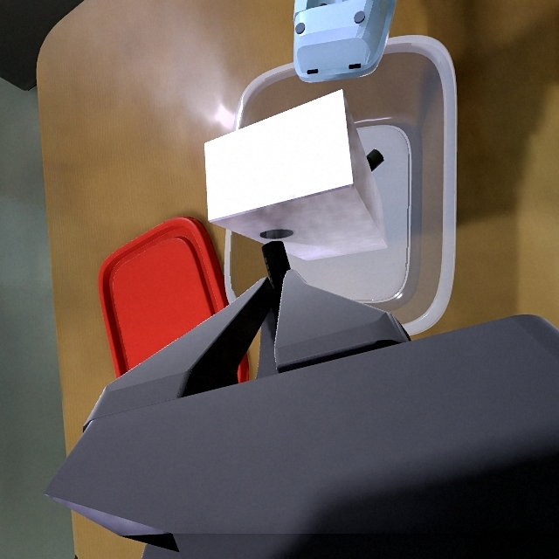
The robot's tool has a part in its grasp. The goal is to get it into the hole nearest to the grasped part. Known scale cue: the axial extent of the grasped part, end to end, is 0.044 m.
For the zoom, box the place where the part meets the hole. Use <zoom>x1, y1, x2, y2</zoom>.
<zoom>220, 210, 320, 310</zoom>
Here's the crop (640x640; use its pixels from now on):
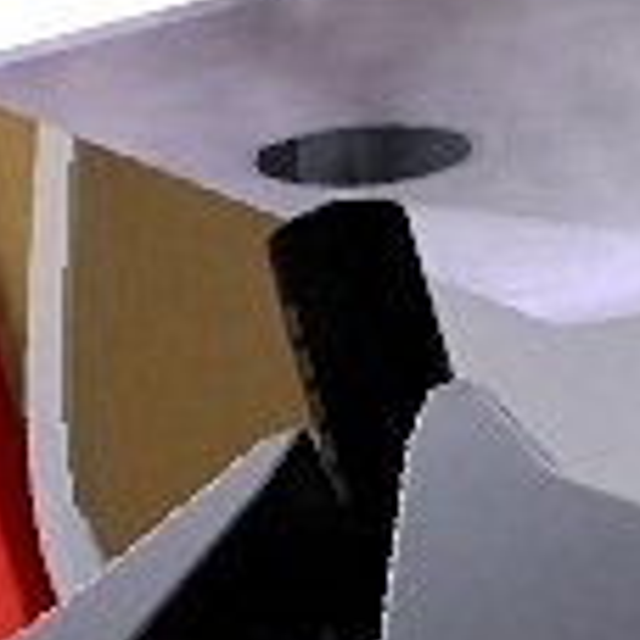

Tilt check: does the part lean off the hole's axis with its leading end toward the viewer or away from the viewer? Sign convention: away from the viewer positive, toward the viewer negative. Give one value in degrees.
5

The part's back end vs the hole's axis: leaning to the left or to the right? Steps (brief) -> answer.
Leading end at [328, 209]
10 mm back along its center line: [366, 342]
If it were straight, that would be at [339, 349]
The difference has a component of 27.7 px to the right
At about 14.62 px/mm, that's 27.7 / 14.62 = 1.9 mm
Its back end leans asin(1.9 / 10) = 11° that way, so its leading end points to the left
=> right

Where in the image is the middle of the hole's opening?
[362, 157]

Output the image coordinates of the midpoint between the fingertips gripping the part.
[402, 489]

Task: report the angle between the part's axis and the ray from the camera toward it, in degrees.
71

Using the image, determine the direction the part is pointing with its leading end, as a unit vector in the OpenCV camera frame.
[-0.26, -0.94, 0.21]

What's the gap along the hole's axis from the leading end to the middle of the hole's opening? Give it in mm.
3.3 mm

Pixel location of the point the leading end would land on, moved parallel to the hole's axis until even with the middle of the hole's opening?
[325, 163]
